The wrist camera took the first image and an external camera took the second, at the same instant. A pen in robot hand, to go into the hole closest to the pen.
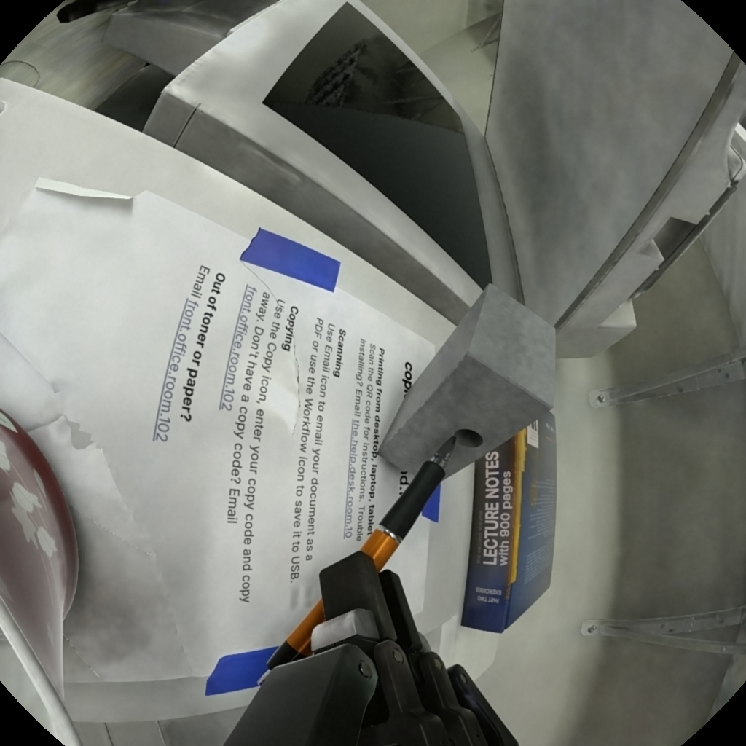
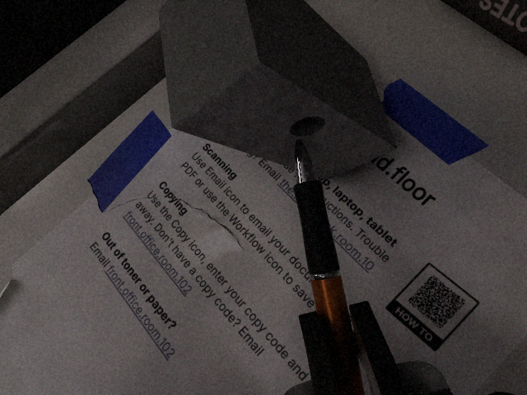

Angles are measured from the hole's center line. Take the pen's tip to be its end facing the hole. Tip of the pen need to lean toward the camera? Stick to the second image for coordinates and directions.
No

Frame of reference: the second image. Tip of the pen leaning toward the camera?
Yes

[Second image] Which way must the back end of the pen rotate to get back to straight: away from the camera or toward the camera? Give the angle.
Toward the camera, 13°

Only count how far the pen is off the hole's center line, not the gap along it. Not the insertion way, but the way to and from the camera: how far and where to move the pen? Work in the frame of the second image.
4.6 mm closer to the camera

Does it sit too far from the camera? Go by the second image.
Yes.

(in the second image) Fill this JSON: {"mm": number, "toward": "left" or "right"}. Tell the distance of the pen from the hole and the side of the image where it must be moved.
{"mm": 4.7, "toward": "right"}

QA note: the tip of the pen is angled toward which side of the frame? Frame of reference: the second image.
Right

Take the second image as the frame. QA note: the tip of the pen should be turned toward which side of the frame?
Left
